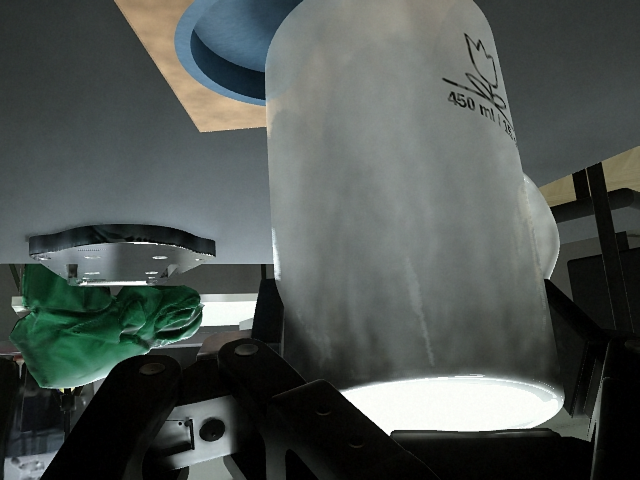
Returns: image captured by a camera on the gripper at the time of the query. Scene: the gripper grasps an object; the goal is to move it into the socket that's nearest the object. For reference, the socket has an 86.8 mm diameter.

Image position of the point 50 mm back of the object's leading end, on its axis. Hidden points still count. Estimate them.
[391, 178]
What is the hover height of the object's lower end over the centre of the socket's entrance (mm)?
14.5 mm
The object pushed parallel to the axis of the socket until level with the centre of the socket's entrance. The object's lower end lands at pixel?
[374, 40]
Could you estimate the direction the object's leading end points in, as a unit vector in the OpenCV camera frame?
[-0.03, -0.84, 0.54]
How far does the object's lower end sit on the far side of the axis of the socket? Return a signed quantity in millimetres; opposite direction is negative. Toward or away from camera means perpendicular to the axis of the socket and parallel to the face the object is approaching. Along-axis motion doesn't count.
-2.1
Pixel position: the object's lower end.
[378, 74]
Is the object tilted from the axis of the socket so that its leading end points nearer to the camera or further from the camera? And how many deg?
further, 20°
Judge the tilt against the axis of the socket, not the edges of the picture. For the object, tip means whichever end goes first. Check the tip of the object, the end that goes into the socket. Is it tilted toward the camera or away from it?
Away from it
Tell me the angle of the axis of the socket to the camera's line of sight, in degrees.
59°
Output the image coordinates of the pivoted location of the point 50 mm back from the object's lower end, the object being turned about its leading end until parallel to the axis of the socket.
[391, 202]
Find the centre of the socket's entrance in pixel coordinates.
[304, 50]
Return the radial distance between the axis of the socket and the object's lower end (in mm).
27.2 mm
